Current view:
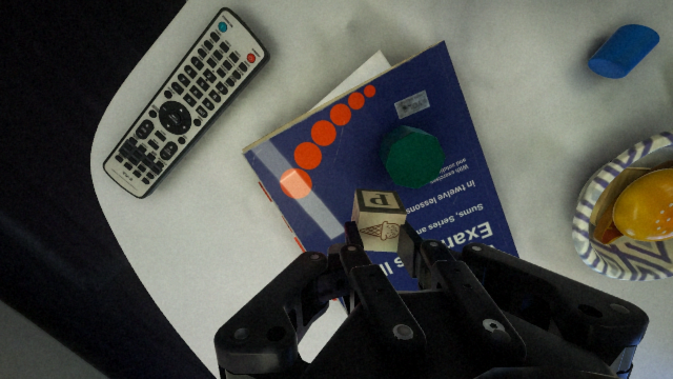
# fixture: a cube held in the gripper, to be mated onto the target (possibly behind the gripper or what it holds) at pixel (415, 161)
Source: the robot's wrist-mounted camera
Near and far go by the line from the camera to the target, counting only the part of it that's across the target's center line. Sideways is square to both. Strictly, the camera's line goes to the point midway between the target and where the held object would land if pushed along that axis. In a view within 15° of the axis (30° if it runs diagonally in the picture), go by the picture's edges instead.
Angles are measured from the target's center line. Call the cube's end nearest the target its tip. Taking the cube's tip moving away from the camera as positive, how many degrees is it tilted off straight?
-8°
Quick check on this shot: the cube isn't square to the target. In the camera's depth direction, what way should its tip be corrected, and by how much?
Away from the camera, 8°
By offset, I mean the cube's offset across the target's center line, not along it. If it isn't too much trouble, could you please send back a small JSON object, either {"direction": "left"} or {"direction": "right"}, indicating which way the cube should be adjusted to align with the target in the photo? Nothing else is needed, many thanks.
{"direction": "right"}
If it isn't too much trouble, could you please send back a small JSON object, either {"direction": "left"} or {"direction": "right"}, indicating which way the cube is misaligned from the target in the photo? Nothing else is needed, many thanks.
{"direction": "left"}
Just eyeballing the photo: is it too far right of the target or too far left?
It's too far left.
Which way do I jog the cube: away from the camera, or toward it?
toward
